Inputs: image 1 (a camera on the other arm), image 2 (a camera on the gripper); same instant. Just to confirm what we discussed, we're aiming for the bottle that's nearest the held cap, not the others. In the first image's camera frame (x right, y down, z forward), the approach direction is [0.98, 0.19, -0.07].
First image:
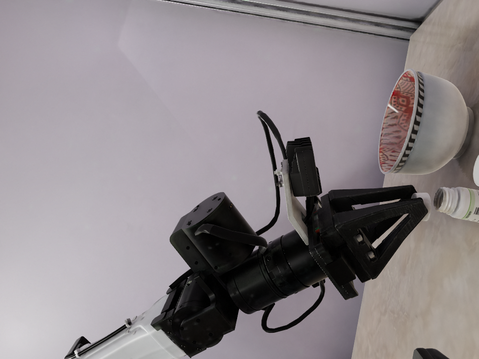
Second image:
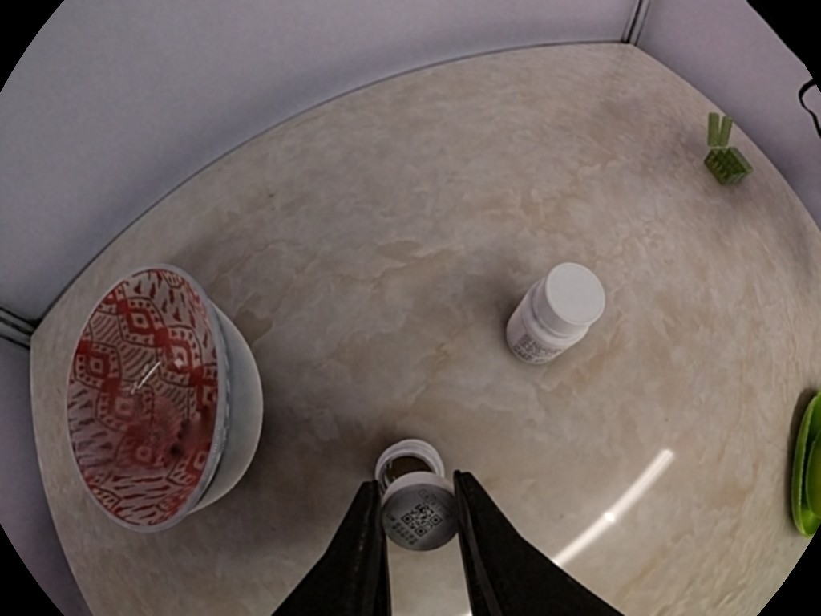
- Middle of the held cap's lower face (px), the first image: [426, 206]
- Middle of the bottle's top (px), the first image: [438, 198]
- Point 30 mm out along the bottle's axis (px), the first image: [405, 192]
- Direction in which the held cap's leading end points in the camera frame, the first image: [0.99, 0.03, -0.12]
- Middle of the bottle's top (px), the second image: [407, 480]
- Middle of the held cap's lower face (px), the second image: [420, 506]
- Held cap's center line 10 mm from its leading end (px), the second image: [421, 517]
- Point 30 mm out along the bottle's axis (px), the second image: [401, 496]
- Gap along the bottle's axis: 9.4 mm
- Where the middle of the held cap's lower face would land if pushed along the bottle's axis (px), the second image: [421, 500]
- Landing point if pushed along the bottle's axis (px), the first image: [436, 208]

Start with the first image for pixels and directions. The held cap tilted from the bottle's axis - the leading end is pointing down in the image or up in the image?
Up

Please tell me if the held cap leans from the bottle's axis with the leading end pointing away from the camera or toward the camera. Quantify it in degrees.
Toward, 3°

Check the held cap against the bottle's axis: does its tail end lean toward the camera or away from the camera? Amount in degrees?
Away, 3°

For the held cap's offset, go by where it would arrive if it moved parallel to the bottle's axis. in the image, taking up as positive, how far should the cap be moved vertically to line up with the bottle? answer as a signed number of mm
+9.3 mm

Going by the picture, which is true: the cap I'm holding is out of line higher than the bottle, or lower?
lower

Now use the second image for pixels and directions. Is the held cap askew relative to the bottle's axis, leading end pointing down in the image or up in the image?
Up
